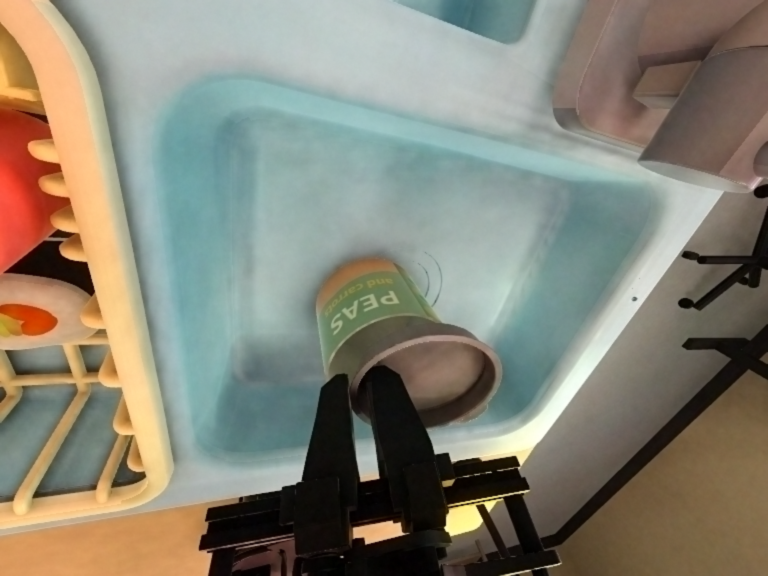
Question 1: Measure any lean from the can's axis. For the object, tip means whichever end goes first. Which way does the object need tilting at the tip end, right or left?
Left
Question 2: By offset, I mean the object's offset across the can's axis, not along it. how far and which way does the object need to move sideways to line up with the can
11 mm left
